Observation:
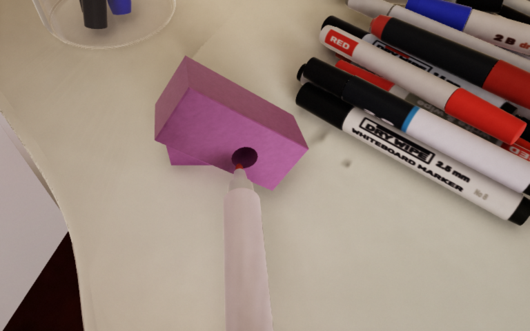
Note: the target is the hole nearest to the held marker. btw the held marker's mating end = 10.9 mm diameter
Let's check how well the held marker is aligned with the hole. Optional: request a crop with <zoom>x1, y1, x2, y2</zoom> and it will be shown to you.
<zoom>190, 120, 300, 230</zoom>
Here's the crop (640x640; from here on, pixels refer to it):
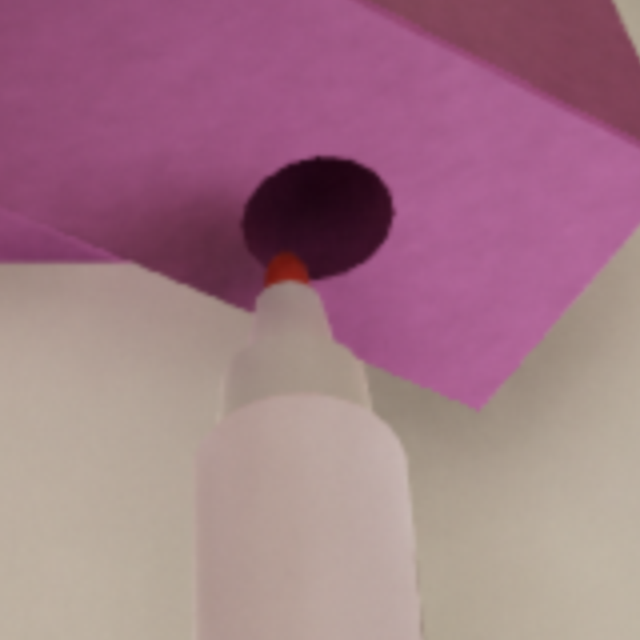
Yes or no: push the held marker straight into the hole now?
No. Tilt the held marker's rear end 6° to the right, pivoting on its leading end. Move the held marker 3.1 mm to the right. Then guide it straight in.
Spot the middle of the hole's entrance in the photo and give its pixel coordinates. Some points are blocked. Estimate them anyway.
x=318, y=219
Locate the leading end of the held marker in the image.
x=285, y=255
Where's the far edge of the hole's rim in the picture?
x=332, y=277
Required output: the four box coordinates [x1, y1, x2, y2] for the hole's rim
[242, 157, 393, 279]
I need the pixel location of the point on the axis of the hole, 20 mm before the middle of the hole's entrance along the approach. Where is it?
x=361, y=385
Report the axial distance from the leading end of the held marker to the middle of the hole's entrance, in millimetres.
3.6
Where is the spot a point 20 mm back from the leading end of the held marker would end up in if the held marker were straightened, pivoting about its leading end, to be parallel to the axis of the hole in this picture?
x=326, y=428
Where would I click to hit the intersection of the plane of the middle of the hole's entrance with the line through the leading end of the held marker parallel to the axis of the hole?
x=278, y=227
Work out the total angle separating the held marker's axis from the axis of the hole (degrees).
6
